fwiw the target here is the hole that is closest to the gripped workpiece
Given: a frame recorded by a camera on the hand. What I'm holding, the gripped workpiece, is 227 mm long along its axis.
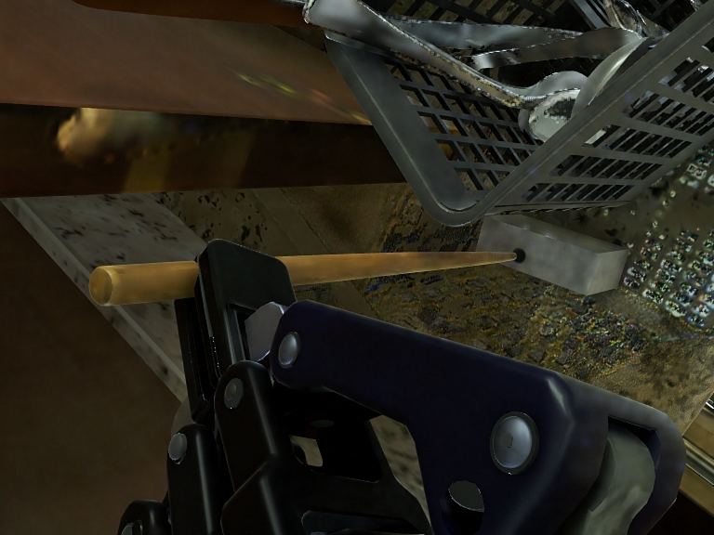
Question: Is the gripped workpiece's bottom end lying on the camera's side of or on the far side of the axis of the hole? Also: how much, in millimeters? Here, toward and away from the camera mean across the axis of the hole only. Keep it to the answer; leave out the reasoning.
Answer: 2.1 mm to the far side

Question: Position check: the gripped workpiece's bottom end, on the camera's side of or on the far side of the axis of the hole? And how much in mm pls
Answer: 2.1 mm to the far side

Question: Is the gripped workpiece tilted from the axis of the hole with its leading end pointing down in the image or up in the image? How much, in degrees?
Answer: 1° down

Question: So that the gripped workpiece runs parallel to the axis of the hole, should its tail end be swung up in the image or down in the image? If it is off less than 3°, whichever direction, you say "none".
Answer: none

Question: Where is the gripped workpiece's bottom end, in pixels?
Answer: [513, 256]

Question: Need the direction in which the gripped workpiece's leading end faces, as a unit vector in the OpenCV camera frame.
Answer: [0.53, -0.04, 0.84]

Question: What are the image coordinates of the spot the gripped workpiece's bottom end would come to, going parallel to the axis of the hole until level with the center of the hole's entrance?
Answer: [514, 255]

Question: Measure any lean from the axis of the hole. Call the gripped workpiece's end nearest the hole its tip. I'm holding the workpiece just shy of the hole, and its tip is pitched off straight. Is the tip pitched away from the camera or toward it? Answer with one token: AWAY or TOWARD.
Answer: AWAY

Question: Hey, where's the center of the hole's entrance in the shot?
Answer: [519, 255]

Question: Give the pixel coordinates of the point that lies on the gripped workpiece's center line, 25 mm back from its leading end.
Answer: [492, 257]

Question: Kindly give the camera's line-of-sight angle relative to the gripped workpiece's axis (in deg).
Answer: 20

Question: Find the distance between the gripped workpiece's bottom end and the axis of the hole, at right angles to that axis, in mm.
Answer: 2.1
